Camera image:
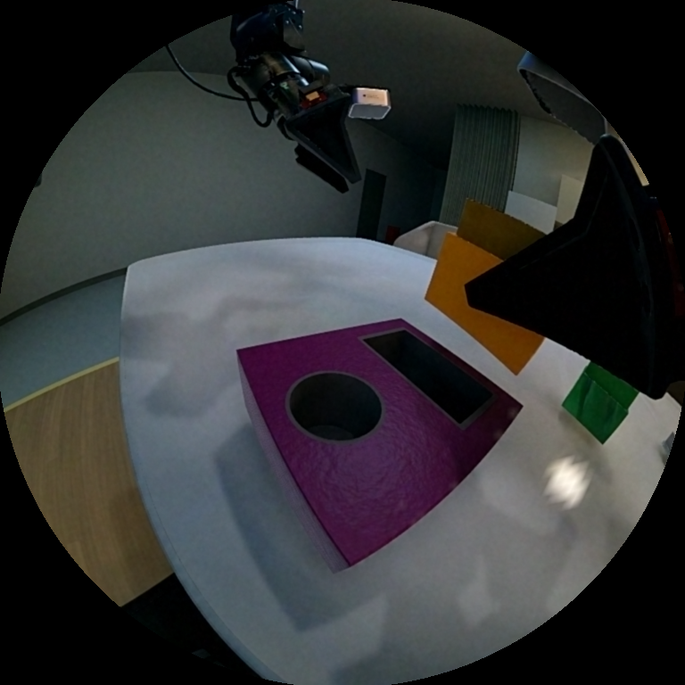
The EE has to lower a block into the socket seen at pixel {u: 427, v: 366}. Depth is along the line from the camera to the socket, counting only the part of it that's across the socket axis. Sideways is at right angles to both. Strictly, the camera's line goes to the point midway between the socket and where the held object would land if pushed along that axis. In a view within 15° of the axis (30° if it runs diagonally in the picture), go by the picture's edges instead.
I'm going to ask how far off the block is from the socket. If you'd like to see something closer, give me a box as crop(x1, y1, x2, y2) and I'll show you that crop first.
crop(240, 160, 590, 510)
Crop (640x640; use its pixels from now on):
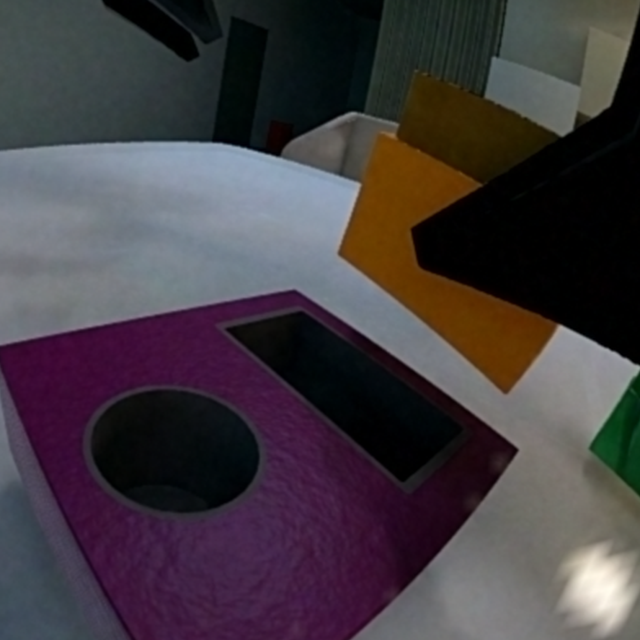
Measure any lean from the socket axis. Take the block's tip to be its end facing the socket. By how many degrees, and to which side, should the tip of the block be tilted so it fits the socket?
6° to the right
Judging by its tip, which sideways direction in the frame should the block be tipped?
Right
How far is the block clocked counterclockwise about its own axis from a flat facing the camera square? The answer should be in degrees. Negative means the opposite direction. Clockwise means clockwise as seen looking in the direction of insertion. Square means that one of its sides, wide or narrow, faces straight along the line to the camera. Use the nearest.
-16
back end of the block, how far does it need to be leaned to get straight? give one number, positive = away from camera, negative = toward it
+7°
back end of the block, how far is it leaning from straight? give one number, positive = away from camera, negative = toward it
-7°
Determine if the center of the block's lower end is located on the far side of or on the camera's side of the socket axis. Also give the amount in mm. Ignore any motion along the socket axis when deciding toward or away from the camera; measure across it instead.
24.7 mm to the far side
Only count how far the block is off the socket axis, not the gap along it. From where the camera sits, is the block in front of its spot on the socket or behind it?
behind
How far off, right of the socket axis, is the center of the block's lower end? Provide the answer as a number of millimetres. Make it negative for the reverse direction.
17.6
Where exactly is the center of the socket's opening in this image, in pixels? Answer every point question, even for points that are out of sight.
(343, 377)
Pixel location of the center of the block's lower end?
(441, 305)
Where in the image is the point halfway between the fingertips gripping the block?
(446, 251)
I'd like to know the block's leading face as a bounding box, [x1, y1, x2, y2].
[335, 242, 537, 396]
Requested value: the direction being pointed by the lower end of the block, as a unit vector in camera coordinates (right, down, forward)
[-0.14, 0.75, 0.65]
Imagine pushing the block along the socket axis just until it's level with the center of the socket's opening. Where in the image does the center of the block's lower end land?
(416, 364)
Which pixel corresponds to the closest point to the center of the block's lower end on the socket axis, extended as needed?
(369, 309)
